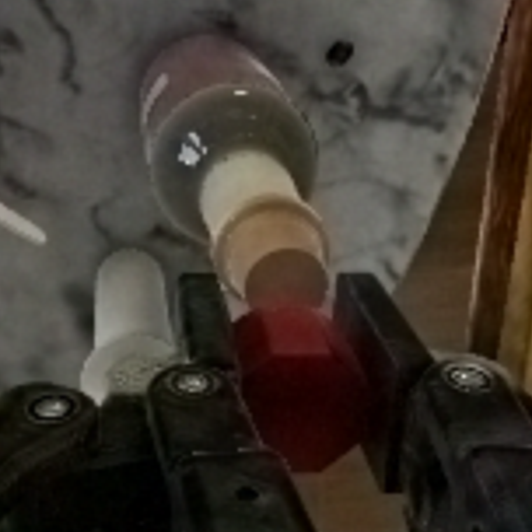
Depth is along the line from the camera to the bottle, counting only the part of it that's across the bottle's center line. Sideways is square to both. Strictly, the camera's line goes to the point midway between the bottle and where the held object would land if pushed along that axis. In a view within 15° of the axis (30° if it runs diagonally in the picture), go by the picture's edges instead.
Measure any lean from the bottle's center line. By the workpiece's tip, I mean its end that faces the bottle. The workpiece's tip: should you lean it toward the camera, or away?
away
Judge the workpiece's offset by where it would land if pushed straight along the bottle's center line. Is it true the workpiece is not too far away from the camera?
Yes
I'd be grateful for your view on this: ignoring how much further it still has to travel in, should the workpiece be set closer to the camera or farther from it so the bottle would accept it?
farther
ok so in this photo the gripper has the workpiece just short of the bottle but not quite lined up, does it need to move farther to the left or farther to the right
farther to the right
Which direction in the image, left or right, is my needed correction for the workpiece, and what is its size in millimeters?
Right, 6.3 mm
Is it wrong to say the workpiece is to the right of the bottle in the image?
Yes
